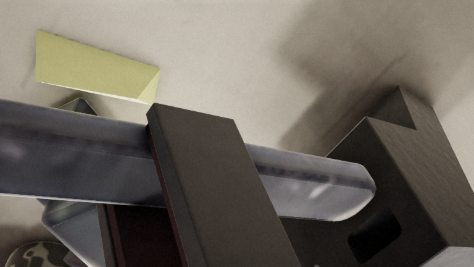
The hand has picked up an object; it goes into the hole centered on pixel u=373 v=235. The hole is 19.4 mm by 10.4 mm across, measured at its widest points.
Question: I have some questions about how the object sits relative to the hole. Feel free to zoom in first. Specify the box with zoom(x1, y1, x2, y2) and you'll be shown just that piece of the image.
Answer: zoom(230, 27, 470, 267)
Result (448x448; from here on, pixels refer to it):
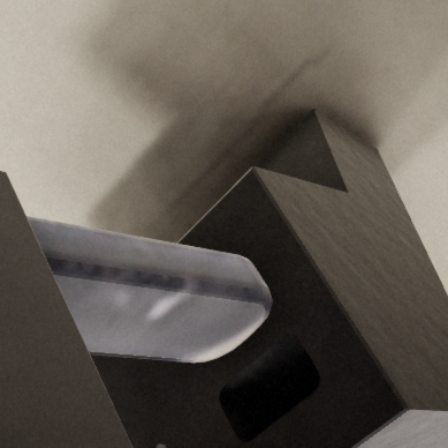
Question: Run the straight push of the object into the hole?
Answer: No. Twist the object 2 deg clockwise, as seen from its tail end. Move the object 11.7 mm down in the image and 2.2 mm farther from the camera. Then slide it straight in.
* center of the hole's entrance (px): (267, 388)
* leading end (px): (243, 312)
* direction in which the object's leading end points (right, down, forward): [0.78, 0.15, 0.60]
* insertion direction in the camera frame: [0.78, 0.16, 0.61]
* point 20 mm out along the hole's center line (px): (186, 383)
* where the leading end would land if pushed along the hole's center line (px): (282, 318)
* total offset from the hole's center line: 11.9 mm
